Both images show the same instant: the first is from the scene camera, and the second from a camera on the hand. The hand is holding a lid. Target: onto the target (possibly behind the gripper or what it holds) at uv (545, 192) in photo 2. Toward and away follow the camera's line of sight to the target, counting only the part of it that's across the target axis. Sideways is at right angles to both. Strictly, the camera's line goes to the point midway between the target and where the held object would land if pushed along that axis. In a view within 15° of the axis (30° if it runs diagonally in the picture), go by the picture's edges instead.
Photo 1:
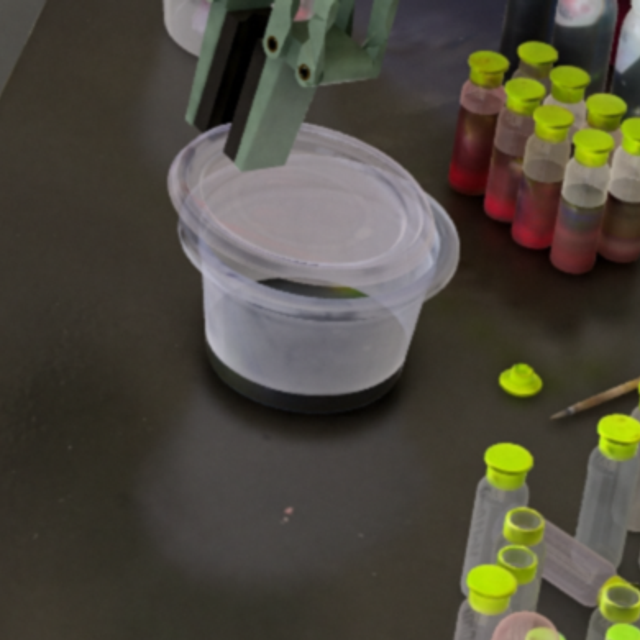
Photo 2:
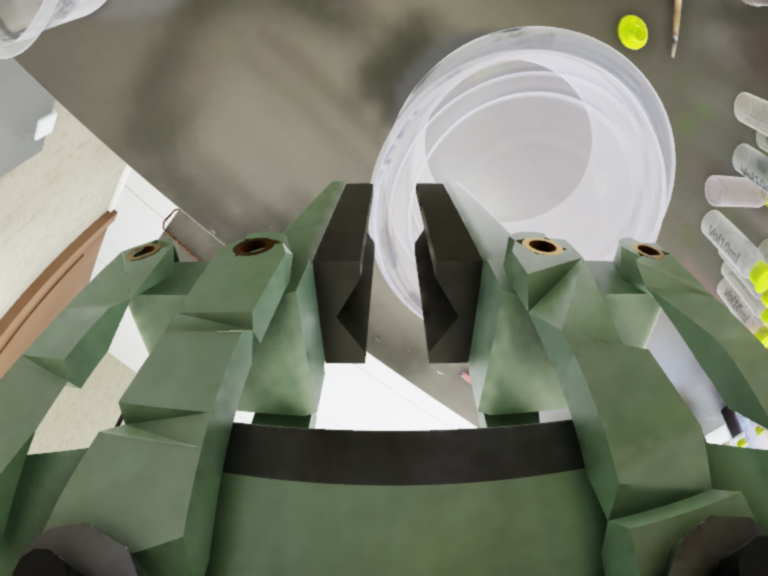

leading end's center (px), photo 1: (302, 206)
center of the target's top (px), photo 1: (320, 229)
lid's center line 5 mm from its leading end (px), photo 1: (304, 195)
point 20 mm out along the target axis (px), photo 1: (326, 184)
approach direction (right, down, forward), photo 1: [-0.14, 0.80, 0.58]
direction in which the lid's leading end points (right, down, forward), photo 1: [-0.24, 0.78, 0.58]
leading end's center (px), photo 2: (533, 218)
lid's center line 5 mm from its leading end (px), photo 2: (538, 225)
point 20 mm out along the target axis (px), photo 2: (565, 223)
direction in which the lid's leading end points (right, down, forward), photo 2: [0.00, -0.58, 0.82]
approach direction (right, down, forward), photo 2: [0.08, -0.64, 0.77]
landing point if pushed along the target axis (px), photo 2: (526, 205)
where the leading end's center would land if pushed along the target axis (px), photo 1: (299, 225)

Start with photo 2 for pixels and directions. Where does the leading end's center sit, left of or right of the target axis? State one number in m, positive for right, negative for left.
-0.0078

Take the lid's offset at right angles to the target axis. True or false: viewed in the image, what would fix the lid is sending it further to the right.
True

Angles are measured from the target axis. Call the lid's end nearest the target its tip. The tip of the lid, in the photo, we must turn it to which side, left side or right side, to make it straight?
right

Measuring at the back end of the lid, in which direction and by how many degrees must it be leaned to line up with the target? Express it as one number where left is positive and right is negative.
+6°

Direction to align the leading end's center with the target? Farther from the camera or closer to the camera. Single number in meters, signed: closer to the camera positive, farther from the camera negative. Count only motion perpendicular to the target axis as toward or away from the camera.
0.0005

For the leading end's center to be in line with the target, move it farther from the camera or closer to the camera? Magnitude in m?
closer, 0.0005 m

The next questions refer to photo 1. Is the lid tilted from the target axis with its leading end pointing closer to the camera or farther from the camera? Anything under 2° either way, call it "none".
none

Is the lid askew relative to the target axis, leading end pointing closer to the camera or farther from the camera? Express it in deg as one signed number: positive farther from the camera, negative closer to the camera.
0
